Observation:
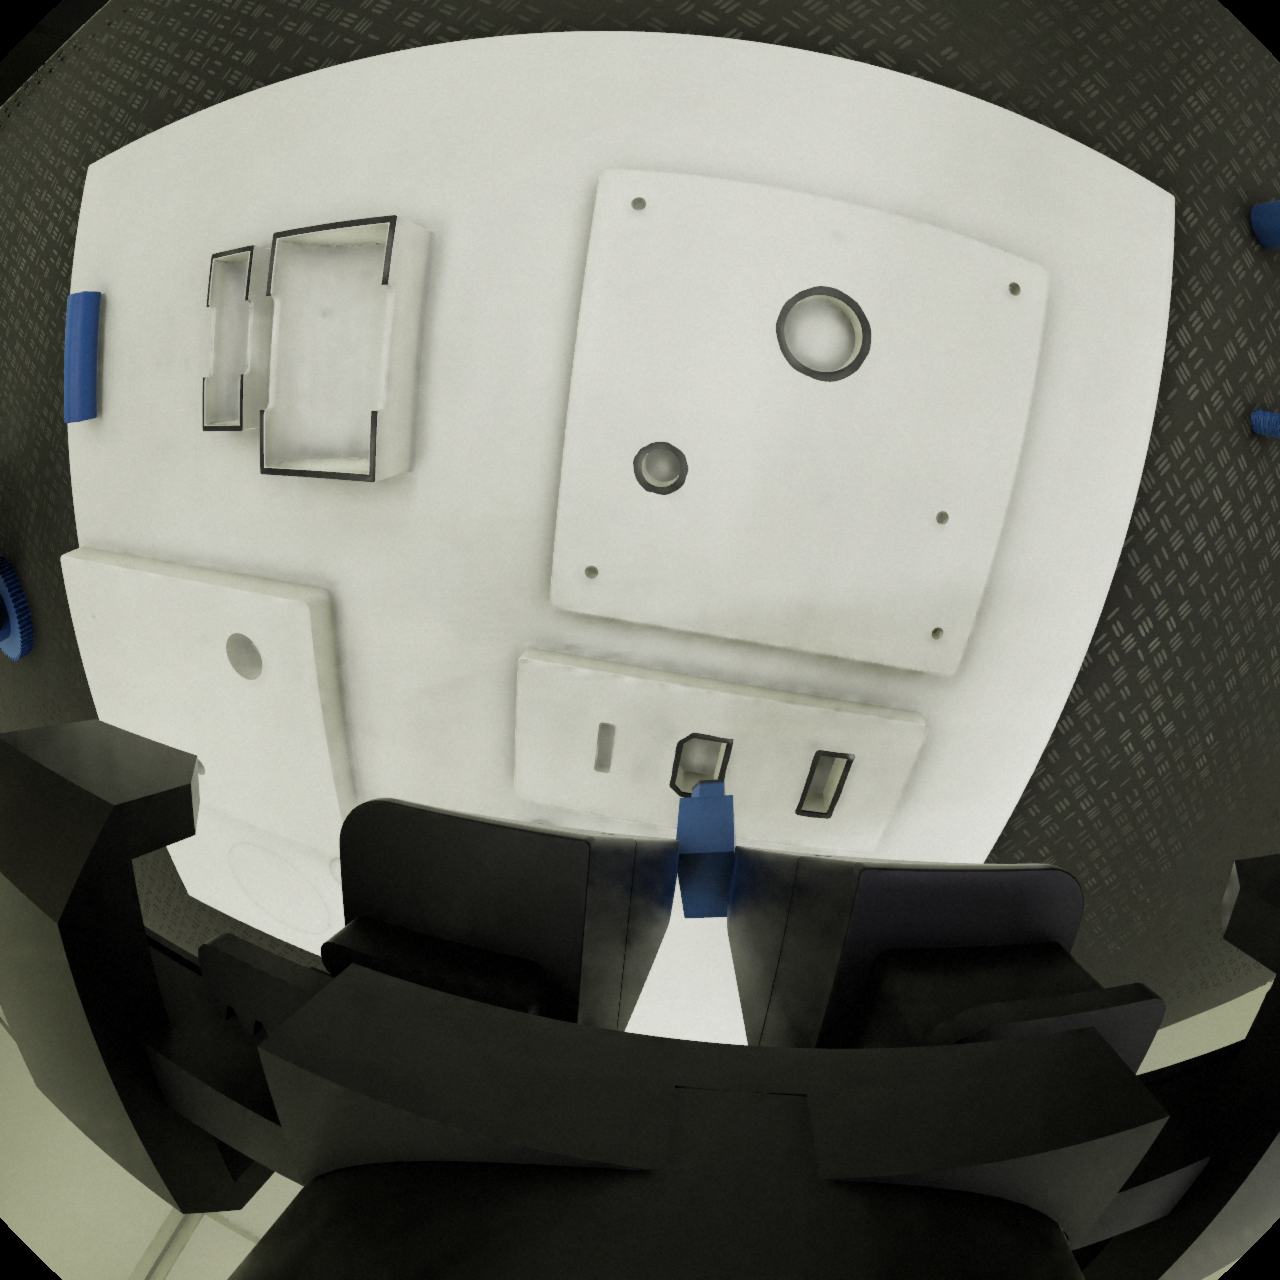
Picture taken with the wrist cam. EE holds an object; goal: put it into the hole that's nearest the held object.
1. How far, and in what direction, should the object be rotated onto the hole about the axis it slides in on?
16 degrees clockwise
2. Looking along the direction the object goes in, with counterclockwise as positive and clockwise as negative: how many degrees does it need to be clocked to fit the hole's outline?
-16°
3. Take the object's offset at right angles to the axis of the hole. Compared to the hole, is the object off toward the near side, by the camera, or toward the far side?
Toward the near side, 5.6 mm.
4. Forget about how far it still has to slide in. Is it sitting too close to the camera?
Yes
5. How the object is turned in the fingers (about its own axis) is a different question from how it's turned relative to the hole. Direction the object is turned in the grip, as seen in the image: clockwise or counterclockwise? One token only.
counterclockwise
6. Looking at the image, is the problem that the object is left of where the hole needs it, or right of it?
It's right of it.
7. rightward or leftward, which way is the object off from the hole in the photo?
rightward
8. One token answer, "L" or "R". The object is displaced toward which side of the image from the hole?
R
